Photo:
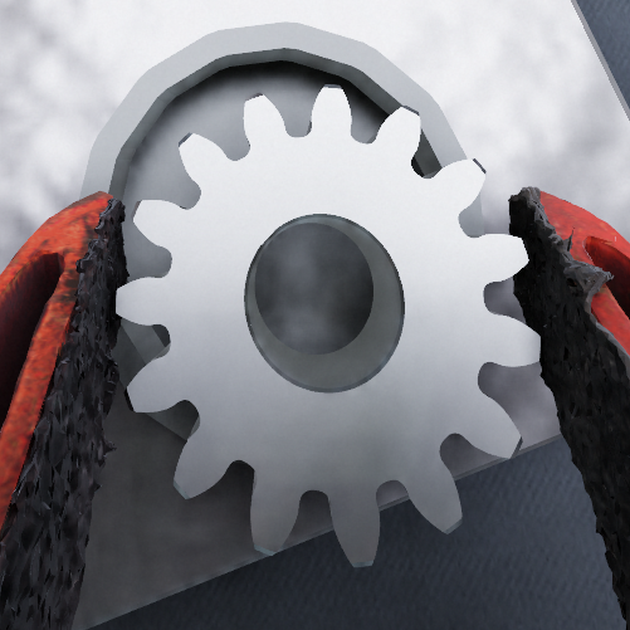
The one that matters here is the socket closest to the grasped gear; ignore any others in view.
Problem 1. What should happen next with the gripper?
Swing the grasped gear's rear end 5° toward the bottom of the picture, pivoting on its leading end. Shift the grasped gear 4 mm to the left and 7 mm toward the top of the picture. Then guide it straight in.
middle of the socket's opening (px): [278, 227]
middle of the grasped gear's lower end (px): [313, 286]
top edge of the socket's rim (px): [275, 47]
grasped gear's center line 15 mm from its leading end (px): [319, 293]
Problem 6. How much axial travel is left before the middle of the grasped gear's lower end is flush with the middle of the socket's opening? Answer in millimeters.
Unclear when looking along the axis: roughly 0 to 11 mm. A look from the side would settle it.
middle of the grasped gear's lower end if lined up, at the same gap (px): [279, 229]
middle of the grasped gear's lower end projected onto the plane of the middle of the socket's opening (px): [311, 283]
